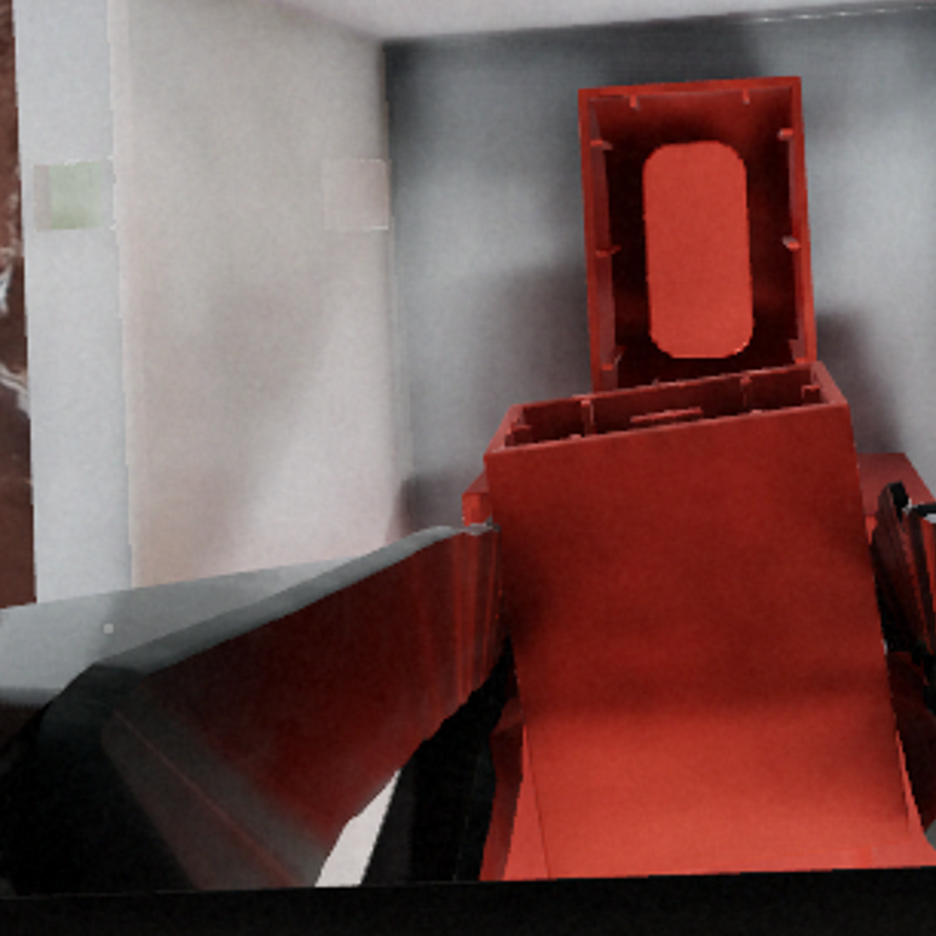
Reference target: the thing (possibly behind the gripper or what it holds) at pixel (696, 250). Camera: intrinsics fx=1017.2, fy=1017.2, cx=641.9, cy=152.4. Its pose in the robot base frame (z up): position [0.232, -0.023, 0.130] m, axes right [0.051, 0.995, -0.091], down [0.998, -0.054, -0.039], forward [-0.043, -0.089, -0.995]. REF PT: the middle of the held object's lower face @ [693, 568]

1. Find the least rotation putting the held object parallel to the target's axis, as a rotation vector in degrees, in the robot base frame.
[3, -4, 0]
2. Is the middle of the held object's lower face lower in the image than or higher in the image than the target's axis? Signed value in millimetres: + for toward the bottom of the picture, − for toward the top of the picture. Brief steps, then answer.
Leading end at [693, 568], target at [696, 250]
Gap along the axis ≈ 39.3 mm
Pushed straight on, it lands at [704, 465]
Its miss has a component of 214.9 px toward the bottom of the picture
Scale that way ≈ 7.17 px/mm
Offset = 214.9 / 7.17 = 30.0 mm
So: 30.0
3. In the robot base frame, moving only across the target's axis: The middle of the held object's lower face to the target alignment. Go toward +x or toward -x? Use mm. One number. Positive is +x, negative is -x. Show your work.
Move to the right ≈ -1.1 mm, along [0.05, 1.00, 0.00]
Move toward the bottom of the picture ≈ -30.0 mm, along [1.00, -0.05, 0.00]
x: -1.1 × 0.05 + -30.0 × 1.0 = -30.1 mm
So: -30.1
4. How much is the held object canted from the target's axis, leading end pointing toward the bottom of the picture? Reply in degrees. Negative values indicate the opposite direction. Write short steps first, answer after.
Leading end at [693, 568]
10 mm back along its center line: [695, 616]
If it were straight, that would be at [688, 608]
The difference has a component of 7.7 px toward the bottom of the picture
At about 11.1 px/mm, that's 7.7 / 11.1 = 0.7 mm
Its tail end leans asin(0.7 / 10) = 4° that way, so its leading end points toward the top of the picture
So: -4
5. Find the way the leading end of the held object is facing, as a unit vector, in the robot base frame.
[-0.07, -0.06, -1.00]
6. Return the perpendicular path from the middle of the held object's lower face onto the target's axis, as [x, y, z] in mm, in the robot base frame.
[-30.0, 0.5, 0.0]
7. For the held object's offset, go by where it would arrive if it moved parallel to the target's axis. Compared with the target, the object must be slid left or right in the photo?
Left
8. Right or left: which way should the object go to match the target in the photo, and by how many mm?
Left, 1.1 mm
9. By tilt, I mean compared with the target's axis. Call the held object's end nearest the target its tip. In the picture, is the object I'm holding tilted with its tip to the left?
Yes
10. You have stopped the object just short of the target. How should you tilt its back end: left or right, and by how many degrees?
Left, 4°
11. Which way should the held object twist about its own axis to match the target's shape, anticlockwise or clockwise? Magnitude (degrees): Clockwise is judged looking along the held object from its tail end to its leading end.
Clockwise, 5°
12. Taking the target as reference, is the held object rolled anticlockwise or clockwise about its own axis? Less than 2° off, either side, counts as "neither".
Anticlockwise
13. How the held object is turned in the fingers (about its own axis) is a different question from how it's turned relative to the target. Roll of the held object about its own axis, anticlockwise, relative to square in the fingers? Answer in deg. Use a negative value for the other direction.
5
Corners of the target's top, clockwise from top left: [575, 86], [802, 73], [822, 419], [591, 426]
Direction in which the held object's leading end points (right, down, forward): [0.03, -0.03, 1.00]
